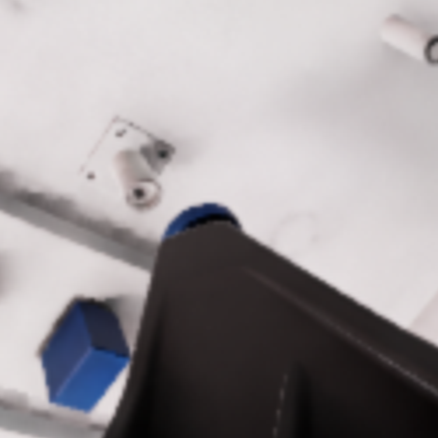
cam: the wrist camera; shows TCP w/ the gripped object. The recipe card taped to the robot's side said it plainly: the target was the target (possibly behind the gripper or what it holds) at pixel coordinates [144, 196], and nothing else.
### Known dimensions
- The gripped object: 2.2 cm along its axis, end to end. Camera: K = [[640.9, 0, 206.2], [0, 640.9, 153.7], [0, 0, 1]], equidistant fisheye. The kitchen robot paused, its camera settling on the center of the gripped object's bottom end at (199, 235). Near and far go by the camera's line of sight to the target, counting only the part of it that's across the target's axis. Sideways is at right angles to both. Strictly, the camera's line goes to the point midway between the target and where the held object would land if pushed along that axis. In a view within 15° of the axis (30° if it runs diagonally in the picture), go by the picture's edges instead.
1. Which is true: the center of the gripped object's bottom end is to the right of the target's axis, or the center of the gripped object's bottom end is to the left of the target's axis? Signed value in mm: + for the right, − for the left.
5.2

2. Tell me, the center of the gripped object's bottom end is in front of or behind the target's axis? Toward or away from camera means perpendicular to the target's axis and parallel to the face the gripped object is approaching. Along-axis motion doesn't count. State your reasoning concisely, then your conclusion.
Leading end at (199, 235), target at (144, 196)
Gap along the axis ≈ 28.5 mm
Pushed straight on, it lands at (152, 161)
Its miss has a component of 26.4 px toward the viewer
Scale that way ≈ 3.99 px/mm
Offset = 26.4 / 3.99 = 6.6 mm
Final answer: In front
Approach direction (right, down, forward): [-0.35, -0.44, 0.83]
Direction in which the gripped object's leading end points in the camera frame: [-0.36, -0.49, 0.79]
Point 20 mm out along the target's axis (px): (173, 249)
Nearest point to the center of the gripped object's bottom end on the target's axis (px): (187, 275)
